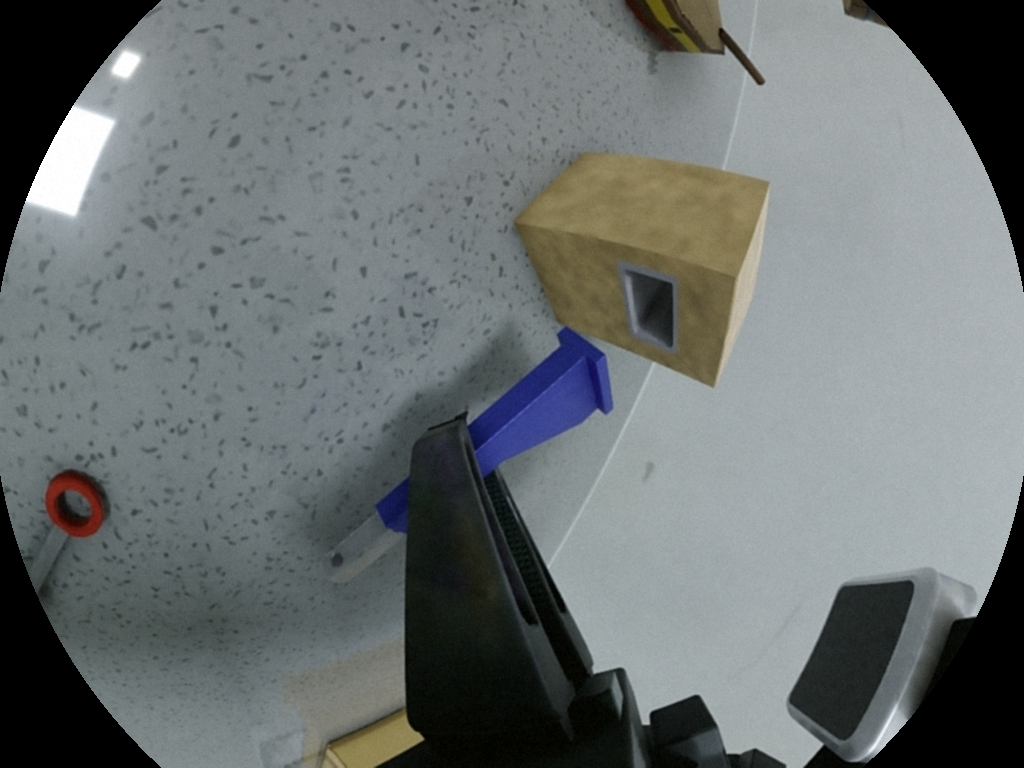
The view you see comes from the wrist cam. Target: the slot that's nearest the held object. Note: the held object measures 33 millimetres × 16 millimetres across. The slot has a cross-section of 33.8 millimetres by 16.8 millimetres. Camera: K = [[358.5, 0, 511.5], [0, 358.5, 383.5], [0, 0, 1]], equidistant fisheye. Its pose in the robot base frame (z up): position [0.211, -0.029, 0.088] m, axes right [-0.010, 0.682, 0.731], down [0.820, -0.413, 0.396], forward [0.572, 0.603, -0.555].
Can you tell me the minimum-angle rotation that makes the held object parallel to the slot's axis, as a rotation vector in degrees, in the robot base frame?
[-11, -7, 3]

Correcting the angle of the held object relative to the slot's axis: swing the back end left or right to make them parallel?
Right

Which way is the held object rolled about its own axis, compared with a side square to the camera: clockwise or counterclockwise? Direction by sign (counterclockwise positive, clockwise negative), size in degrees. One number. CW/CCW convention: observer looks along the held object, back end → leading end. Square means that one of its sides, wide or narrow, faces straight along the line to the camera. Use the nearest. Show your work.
Across its leading end, its midline runs from [575, 357] to [611, 386]
Square to the camera, that would run from [575, 352] to [609, 390]
So it's rolled about 29° counterclockwise
Answer: 29

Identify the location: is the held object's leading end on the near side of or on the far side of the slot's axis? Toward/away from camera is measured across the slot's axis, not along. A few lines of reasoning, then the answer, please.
Leading end at [592, 371], slot at [650, 311]
Gap along the axis ≈ 28.5 mm
Pushed straight in, it lands at [634, 307]
Its miss has a component of 4.9 px to the far side
Scale that way ≈ 1.62 px/mm
Offset = 4.9 / 1.62 = 3.0 mm
Answer: Far side

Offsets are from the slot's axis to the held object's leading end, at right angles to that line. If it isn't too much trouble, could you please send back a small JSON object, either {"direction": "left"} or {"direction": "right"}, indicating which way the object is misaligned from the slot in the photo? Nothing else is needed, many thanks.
{"direction": "left"}

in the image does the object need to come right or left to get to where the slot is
right

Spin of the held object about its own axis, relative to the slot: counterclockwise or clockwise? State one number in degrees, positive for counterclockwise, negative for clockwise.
-1

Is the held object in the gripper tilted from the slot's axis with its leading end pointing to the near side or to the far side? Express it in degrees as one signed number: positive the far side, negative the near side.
-2

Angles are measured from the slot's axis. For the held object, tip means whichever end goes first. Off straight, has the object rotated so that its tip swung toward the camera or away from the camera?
Toward the camera

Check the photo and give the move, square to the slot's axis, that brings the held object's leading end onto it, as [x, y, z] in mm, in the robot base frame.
[-0.6, -0.3, 6.1]
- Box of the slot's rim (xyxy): [622, 268, 672, 348]
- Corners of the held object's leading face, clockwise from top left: [566, 325], [606, 354], [614, 410], [582, 383]
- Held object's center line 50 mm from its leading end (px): [469, 479]
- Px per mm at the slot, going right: 3.0
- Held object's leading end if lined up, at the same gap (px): [609, 378]
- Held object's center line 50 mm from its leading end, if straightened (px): [497, 506]
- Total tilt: 13°
